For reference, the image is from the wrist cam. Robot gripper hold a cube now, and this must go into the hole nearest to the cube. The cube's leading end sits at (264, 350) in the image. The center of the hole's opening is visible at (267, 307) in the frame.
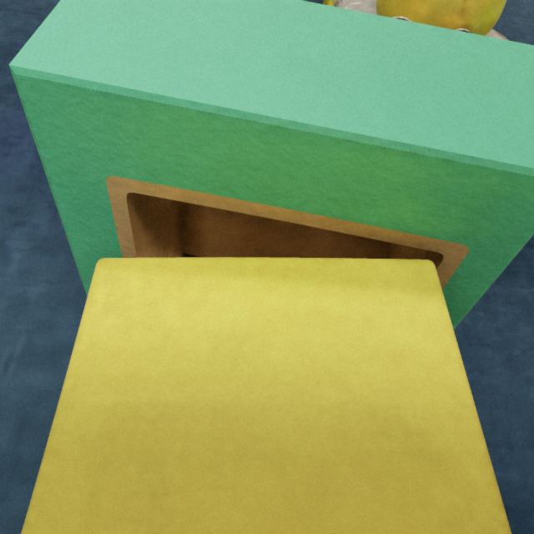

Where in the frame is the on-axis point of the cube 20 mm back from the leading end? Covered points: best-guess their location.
(264, 423)
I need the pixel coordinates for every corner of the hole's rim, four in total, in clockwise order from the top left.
(124, 189), (448, 253), (362, 384), (150, 341)
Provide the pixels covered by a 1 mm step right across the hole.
3.7
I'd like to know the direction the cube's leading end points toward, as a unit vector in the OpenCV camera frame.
[-0.01, -0.74, 0.67]
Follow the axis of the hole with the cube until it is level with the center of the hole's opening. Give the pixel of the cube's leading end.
(272, 306)
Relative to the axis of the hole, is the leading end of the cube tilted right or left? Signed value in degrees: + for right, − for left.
-9
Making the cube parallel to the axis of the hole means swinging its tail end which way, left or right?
left
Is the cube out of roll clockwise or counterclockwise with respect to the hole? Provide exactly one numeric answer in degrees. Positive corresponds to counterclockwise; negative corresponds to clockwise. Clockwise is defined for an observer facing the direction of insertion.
6
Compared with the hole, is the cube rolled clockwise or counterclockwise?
counterclockwise
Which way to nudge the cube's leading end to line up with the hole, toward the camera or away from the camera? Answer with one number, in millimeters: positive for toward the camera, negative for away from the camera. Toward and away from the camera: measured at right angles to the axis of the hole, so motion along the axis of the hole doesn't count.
-0.7
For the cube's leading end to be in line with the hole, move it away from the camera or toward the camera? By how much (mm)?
0.7 mm away
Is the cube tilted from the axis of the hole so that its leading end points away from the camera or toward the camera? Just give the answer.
away
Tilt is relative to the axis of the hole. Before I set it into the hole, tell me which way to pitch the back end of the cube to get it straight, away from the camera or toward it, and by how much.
Away from the camera by 7°
